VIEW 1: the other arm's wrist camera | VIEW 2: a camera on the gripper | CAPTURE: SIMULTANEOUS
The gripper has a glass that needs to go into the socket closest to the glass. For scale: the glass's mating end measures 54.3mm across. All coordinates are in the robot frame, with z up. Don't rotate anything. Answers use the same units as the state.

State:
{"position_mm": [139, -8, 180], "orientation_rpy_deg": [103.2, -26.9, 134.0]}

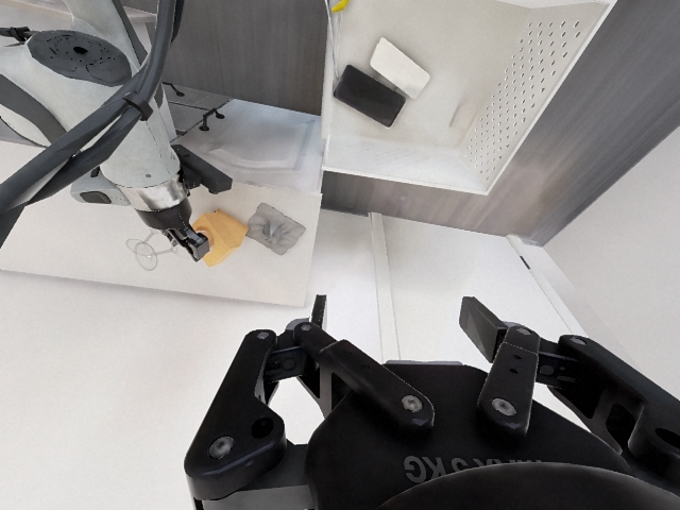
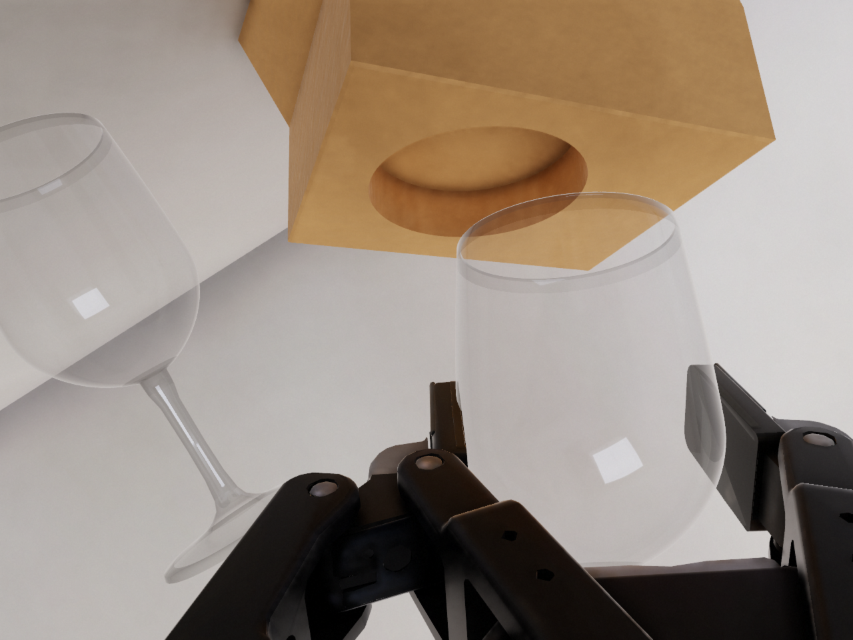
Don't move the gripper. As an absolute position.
[139, -8, 180]
